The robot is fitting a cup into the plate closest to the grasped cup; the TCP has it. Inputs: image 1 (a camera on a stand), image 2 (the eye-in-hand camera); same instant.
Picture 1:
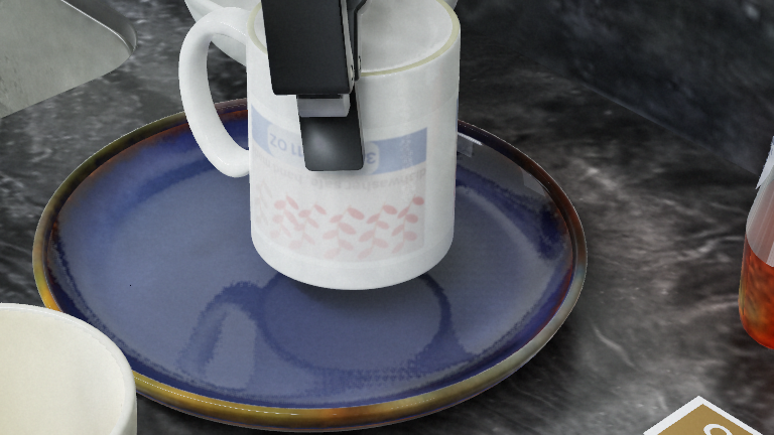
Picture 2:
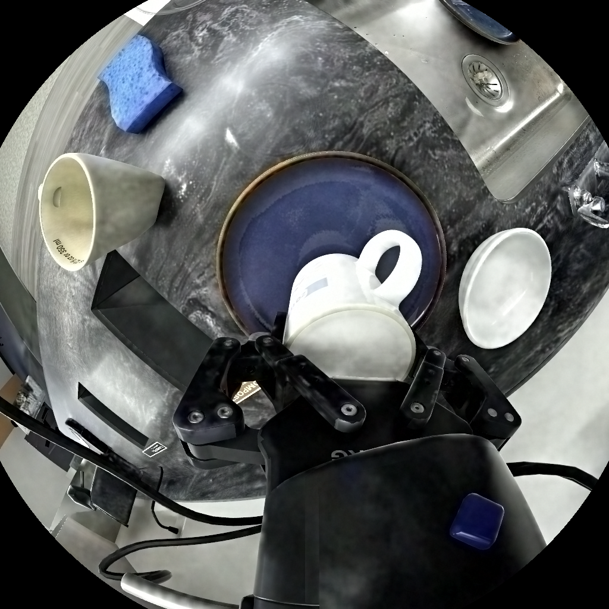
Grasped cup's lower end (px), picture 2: (335, 295)
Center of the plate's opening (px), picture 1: (311, 235)
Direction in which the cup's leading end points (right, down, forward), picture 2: [0.02, -0.46, 0.89]
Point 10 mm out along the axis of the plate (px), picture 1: (311, 215)
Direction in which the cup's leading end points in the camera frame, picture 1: [-0.01, 0.83, 0.55]

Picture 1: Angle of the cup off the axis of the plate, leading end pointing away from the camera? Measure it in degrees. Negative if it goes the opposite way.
-1
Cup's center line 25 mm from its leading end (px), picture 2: (338, 308)
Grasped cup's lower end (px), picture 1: (352, 232)
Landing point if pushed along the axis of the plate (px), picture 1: (352, 234)

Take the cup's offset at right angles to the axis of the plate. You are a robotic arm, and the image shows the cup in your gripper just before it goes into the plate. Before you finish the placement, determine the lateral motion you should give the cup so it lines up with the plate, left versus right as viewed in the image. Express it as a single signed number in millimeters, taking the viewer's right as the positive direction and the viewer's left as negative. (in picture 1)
-16.4 mm
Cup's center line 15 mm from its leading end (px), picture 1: (352, 201)

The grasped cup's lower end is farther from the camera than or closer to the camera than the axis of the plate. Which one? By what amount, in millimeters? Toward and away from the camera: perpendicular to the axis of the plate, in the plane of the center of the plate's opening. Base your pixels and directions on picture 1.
0.8 mm farther
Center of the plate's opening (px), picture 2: (335, 278)
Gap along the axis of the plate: 1.0 mm
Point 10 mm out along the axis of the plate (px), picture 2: (336, 283)
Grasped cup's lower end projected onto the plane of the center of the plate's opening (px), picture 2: (335, 295)

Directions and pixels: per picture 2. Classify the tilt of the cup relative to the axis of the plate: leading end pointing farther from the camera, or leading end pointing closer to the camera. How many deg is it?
0°

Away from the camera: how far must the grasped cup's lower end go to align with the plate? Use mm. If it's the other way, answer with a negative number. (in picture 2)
-16.2

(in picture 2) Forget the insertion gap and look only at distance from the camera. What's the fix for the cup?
Move it toward the camera.
